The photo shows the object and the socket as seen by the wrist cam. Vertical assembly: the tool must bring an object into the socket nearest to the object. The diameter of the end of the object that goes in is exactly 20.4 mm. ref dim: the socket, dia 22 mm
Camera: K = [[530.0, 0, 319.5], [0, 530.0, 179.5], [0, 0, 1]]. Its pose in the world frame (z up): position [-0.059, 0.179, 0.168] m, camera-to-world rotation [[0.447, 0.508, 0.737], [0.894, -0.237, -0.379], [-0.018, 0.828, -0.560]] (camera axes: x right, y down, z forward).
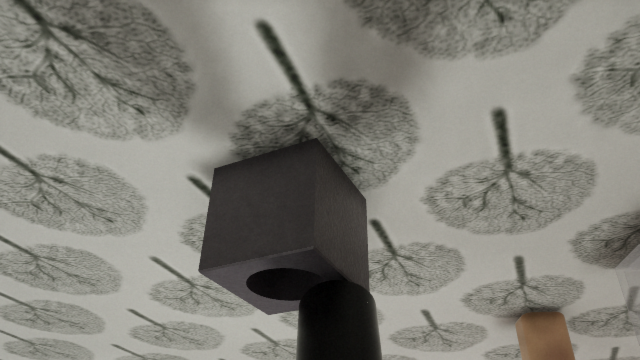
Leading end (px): [337, 309]
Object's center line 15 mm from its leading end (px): [338, 354]
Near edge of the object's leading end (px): [339, 279]
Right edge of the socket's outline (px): [328, 286]
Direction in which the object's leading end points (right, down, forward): [0.01, -0.51, 0.86]
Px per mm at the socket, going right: 3.7
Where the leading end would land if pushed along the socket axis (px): [337, 287]
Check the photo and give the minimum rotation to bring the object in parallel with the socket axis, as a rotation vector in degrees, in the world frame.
[12, 22, 0]
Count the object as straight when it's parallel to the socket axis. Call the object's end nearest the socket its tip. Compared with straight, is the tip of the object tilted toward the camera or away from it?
The tip is tilted 25° away from the camera.
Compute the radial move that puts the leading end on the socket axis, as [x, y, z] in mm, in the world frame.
[-6.9, -11.6, 0.0]
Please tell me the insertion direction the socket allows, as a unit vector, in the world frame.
[0.00, 0.00, -1.00]
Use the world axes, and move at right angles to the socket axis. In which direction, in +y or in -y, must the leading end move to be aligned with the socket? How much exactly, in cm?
-y, 1.2 cm
